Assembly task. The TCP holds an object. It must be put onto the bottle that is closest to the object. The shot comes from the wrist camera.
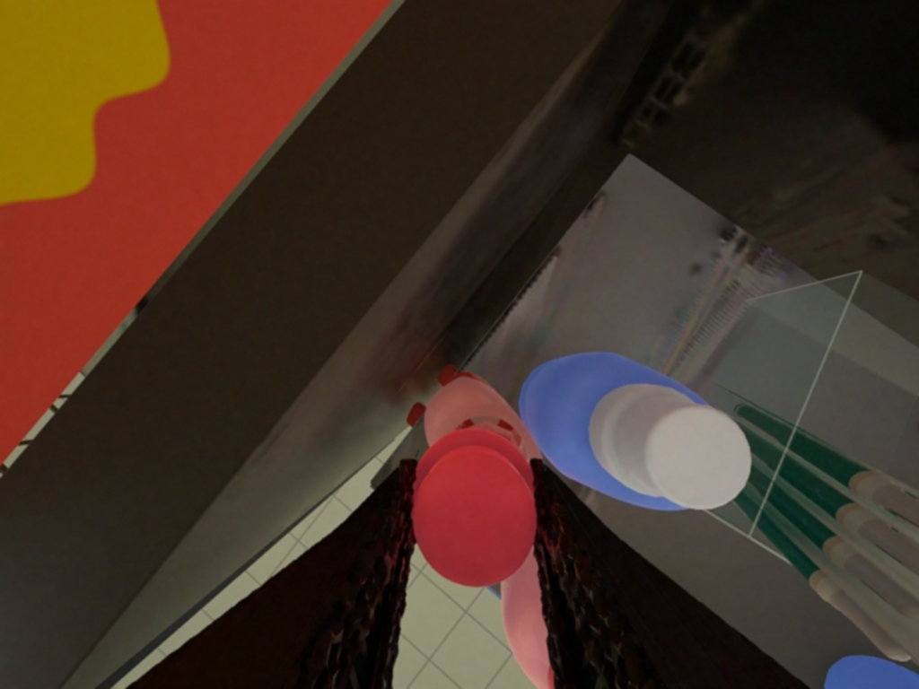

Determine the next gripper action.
Swing the object's tail end 7.3 degrees away from the camera, pivoting on its leading end. Shift the object 4.6 mm right. Then push it straight on.
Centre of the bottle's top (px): x=485, y=463
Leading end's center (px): x=473, y=489
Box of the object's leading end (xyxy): [414, 428, 533, 555]
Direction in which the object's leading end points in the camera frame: [0.04, 0.21, 0.98]
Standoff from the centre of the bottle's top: 26.5 mm
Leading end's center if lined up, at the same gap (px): x=488, y=489
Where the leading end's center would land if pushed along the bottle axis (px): x=473, y=463
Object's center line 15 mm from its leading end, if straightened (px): x=473, y=511
